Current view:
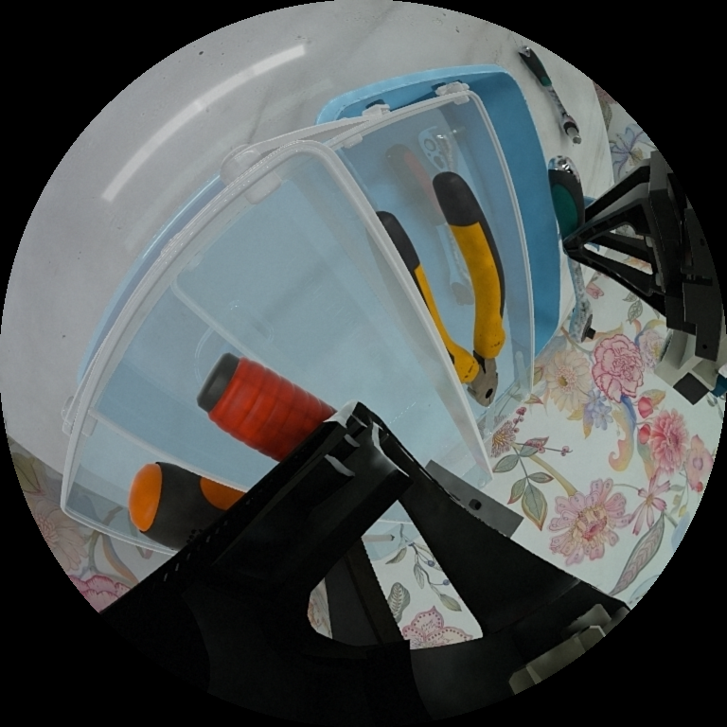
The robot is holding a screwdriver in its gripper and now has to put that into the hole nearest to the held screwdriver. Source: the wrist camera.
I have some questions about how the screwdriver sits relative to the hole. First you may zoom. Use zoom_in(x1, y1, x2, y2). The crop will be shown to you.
zoom_in(420, 450, 520, 550)
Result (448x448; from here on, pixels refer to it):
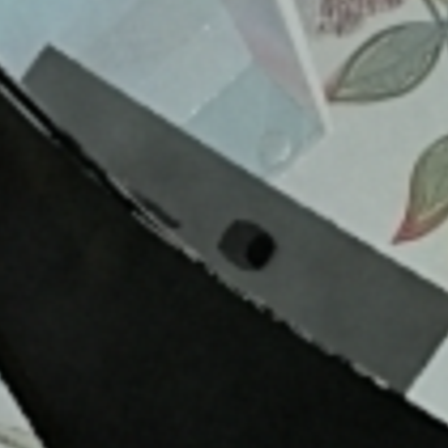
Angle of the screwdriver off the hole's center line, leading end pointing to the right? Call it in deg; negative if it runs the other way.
+9
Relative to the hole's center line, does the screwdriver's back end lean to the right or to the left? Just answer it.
left
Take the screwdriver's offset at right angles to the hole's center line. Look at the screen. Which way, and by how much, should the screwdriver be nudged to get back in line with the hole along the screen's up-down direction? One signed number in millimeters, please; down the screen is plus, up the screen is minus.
+5 mm
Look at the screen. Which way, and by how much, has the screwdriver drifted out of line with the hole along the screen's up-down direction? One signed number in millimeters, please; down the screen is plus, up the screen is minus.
-5 mm
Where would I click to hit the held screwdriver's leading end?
[169, 217]
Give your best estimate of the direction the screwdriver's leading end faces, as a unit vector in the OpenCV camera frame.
[0.65, 0.54, 0.53]
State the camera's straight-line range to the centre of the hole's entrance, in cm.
14.3 cm
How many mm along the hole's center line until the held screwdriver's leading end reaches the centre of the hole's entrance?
Unclear from nearly end-on: probably 1 to 16 mm. A look from the side would settle it.
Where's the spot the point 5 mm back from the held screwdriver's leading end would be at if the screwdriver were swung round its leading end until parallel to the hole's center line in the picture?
[160, 214]
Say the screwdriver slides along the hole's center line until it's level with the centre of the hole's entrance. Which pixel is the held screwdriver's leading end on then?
[177, 220]
